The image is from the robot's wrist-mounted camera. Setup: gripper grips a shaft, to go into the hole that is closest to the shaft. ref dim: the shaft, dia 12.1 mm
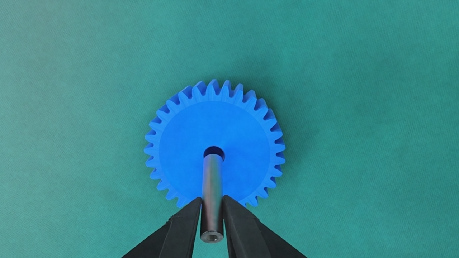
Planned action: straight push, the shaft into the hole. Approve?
No. Tilt the shaft's tail end 9° to the left and 23° toward the viewer, pivoting on its leading end. Shift the shaft 2.3 mm away from the viewer. Then slide it straight in.
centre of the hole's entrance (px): (214, 156)
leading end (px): (213, 160)
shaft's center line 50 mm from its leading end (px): (211, 231)
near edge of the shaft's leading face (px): (215, 153)
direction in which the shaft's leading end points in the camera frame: [-0.03, -0.65, 0.76]
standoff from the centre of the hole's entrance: 12.9 mm
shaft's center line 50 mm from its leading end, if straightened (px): (203, 200)
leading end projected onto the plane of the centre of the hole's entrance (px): (214, 152)
